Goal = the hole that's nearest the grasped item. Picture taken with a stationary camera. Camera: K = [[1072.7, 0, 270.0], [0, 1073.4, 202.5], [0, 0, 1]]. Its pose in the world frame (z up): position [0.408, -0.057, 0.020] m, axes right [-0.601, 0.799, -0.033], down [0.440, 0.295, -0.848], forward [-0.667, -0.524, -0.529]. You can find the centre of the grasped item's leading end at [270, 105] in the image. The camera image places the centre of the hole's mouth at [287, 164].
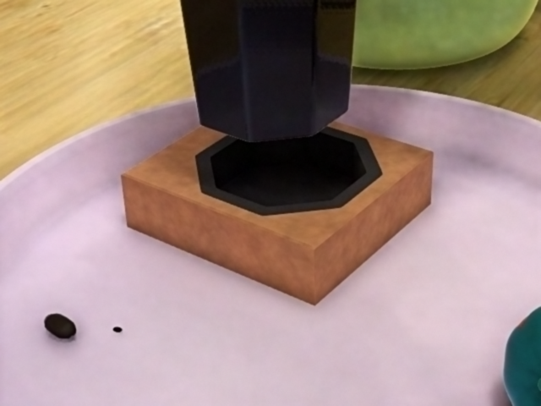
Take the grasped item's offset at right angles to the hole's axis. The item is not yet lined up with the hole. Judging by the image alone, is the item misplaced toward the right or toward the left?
Toward the left
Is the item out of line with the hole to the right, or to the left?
left
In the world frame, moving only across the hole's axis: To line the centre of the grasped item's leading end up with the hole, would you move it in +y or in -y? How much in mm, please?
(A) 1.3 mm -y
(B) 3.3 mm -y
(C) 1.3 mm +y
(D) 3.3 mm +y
C
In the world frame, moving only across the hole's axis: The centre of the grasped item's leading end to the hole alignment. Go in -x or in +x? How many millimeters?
-x, 6.6 mm
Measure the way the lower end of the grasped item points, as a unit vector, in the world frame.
[-0.01, 0.00, -1.00]
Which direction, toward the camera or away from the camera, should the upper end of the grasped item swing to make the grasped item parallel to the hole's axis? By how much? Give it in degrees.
Away, 0.4°
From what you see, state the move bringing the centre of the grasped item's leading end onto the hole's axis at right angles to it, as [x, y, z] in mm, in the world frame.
[-6.6, 1.3, 0.0]
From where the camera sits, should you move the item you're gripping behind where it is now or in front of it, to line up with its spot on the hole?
Behind
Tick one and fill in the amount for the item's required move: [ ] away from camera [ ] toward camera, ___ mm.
Away from camera, 4.5 mm
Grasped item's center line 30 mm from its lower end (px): [267, 24]
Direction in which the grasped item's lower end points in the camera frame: [0.04, 0.84, 0.54]
